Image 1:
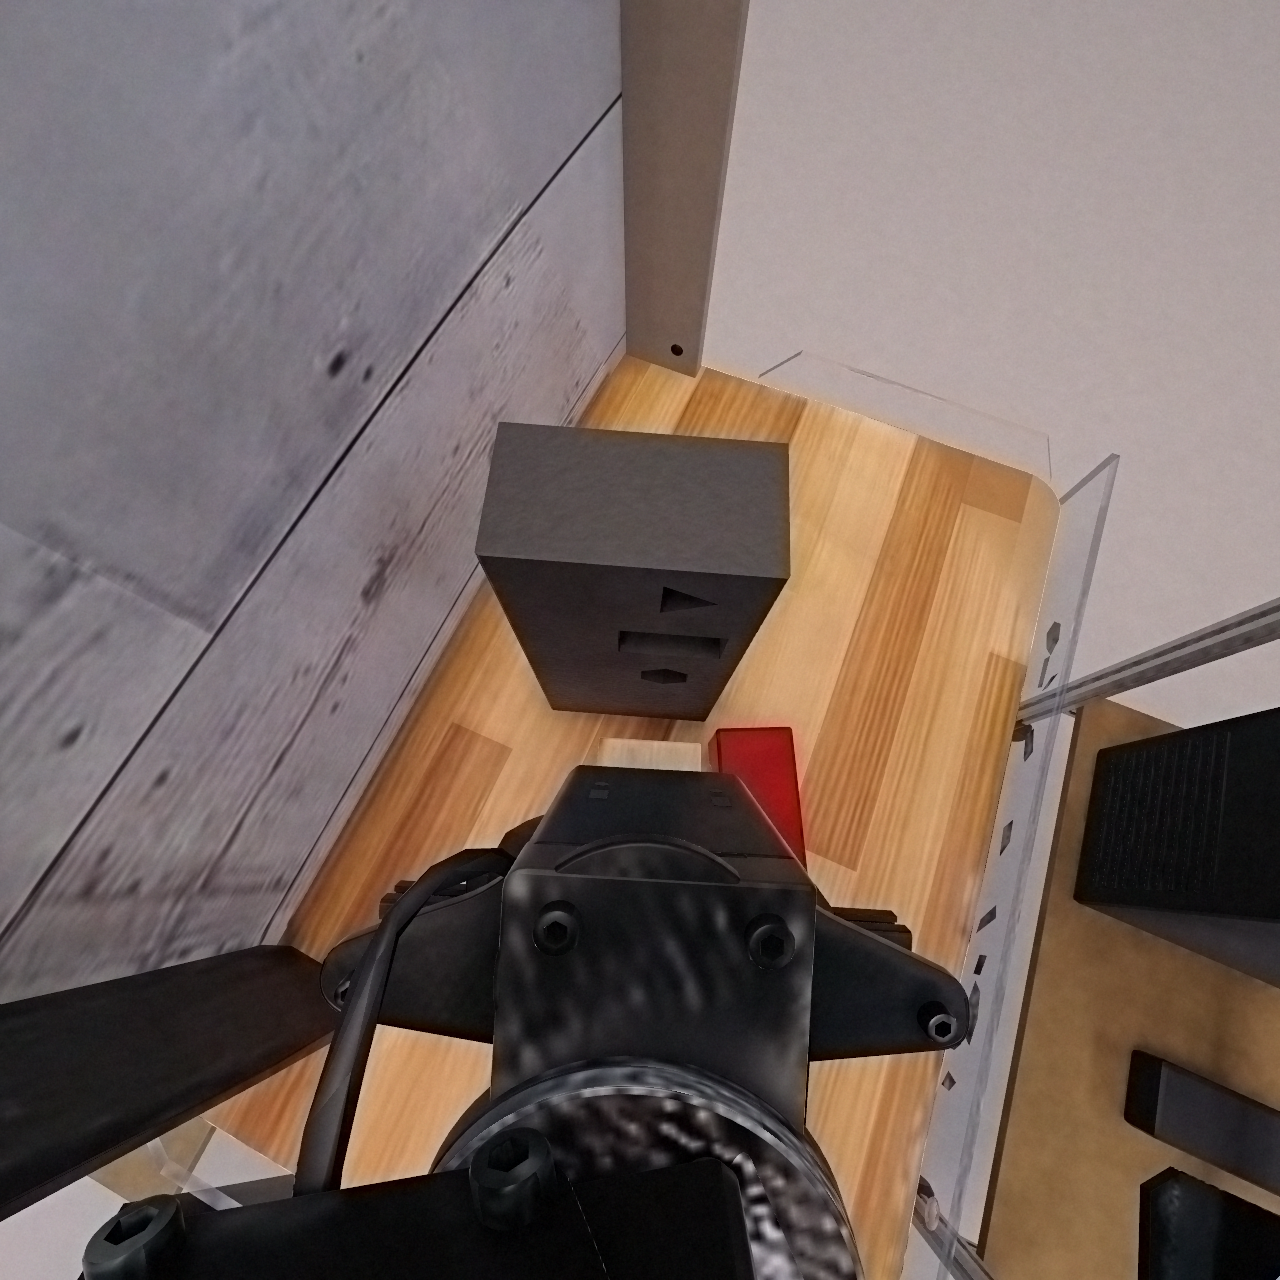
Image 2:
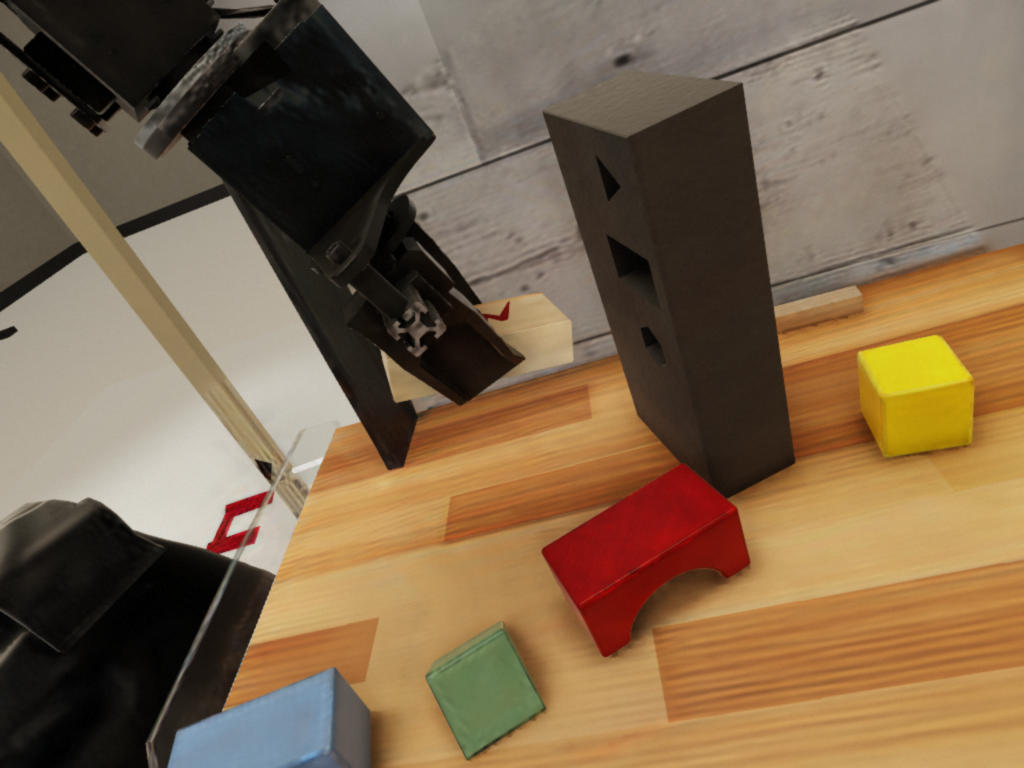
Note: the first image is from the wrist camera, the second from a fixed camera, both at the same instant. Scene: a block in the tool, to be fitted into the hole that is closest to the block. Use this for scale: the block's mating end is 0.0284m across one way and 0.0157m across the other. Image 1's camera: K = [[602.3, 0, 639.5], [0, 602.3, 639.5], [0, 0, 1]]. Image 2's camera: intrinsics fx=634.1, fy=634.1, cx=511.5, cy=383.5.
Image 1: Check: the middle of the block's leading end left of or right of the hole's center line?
left
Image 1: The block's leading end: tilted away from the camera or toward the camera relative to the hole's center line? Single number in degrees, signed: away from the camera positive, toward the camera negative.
16.6
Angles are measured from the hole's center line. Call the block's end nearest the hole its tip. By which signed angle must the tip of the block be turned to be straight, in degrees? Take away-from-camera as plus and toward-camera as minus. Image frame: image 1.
-16.6°
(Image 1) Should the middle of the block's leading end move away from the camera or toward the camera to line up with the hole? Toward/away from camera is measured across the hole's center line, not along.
toward
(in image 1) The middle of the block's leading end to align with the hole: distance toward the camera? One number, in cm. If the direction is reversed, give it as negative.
0.84
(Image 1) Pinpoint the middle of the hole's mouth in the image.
[671, 645]
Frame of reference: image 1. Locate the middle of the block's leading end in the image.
[649, 750]
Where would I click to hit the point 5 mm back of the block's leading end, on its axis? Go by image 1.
[648, 766]
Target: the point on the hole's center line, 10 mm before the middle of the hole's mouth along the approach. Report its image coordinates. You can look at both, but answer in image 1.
[669, 678]
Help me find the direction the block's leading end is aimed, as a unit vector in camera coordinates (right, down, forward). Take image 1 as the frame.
[0.06, -0.80, 0.60]
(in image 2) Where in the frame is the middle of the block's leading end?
[557, 325]
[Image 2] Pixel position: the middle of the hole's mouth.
[632, 270]
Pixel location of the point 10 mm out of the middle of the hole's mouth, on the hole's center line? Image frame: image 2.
[606, 283]
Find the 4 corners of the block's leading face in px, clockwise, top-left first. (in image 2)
[543, 291], [572, 319], [573, 362], [545, 330]
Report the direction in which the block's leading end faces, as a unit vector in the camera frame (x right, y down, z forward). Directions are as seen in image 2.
[0.95, -0.21, 0.22]
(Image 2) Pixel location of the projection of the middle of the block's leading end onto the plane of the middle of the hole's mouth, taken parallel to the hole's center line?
[633, 288]
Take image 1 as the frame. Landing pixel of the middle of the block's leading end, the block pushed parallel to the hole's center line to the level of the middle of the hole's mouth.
[655, 653]
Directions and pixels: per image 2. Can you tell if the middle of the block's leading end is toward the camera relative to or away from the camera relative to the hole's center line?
away
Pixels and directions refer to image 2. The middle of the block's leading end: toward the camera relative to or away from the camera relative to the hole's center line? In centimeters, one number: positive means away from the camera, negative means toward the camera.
0.78
